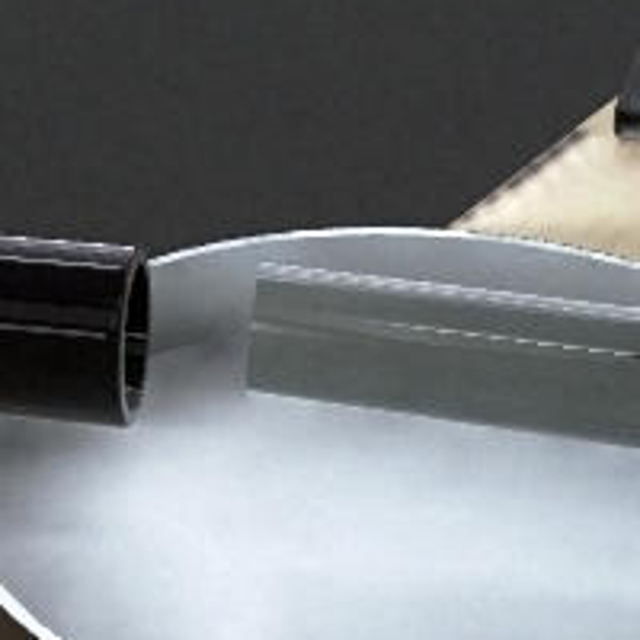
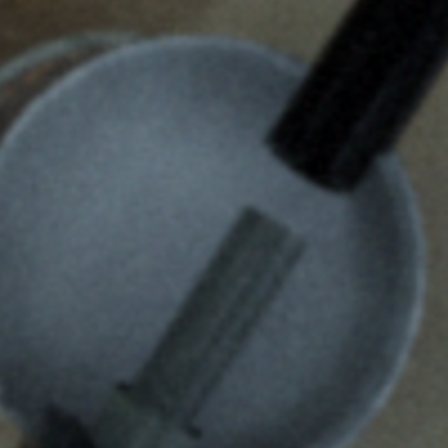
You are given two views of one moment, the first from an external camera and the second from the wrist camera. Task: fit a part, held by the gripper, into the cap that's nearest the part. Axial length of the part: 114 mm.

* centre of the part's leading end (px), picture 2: [277, 224]
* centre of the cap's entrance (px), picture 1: [136, 336]
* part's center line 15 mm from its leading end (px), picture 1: [500, 359]
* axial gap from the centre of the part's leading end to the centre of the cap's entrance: 8 mm
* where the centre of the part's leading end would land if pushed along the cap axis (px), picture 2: [311, 171]
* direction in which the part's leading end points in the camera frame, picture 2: [0.54, -0.84, 0.02]
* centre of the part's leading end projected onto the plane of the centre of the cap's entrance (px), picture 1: [136, 315]
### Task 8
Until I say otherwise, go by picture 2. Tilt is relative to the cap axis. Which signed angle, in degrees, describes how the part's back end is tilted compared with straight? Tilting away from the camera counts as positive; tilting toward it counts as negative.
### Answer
+4.2°
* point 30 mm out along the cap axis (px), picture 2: [174, 376]
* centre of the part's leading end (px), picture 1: [254, 325]
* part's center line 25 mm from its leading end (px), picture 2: [166, 397]
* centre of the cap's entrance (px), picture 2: [306, 170]
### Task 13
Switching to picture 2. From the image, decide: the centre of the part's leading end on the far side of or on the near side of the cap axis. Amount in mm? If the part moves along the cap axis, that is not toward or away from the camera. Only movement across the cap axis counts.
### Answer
near side, 2 mm
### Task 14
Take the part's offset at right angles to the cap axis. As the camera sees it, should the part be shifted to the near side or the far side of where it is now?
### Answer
the far side
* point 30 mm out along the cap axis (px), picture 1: [628, 382]
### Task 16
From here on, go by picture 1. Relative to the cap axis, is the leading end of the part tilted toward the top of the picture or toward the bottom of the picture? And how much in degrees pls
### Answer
up, 2.9°
